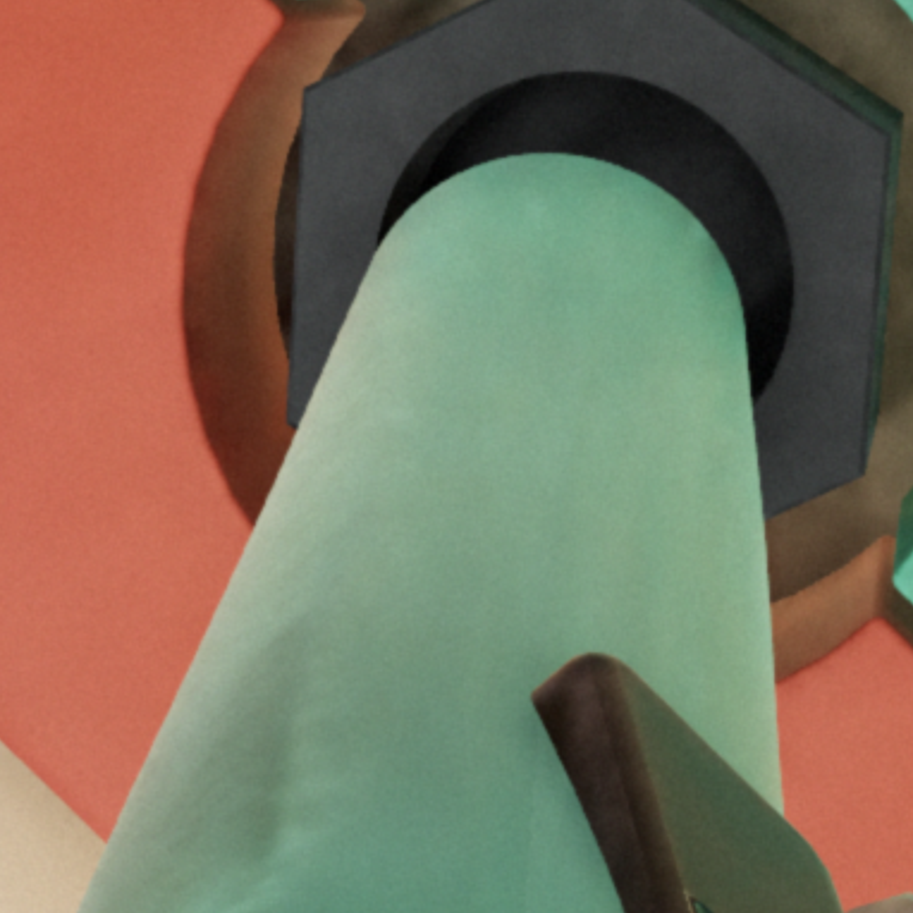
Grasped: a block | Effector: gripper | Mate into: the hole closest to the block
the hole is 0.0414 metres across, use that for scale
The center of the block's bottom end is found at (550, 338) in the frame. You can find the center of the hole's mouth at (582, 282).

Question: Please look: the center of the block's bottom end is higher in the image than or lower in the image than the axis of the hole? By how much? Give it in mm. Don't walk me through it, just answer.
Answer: 4.7 mm lower
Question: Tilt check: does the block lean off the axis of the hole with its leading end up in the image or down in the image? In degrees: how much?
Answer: 8 degrees up
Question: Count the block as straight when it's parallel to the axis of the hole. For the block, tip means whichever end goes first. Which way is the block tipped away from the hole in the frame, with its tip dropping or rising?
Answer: rising
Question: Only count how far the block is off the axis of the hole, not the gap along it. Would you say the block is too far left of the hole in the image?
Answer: Yes
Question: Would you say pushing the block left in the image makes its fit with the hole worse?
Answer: Yes
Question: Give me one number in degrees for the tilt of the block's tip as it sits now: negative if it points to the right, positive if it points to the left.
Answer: +6°
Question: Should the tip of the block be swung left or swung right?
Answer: It should be swung right.
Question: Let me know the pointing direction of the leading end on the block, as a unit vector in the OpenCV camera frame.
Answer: [0.00, -0.28, 0.96]
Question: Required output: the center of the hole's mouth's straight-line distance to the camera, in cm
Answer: 26.5 cm
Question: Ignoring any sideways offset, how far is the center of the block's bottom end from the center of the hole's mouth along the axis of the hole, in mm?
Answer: Hard to tell from nearly end-on: roughly 0 to 11 mm. A side view would help.
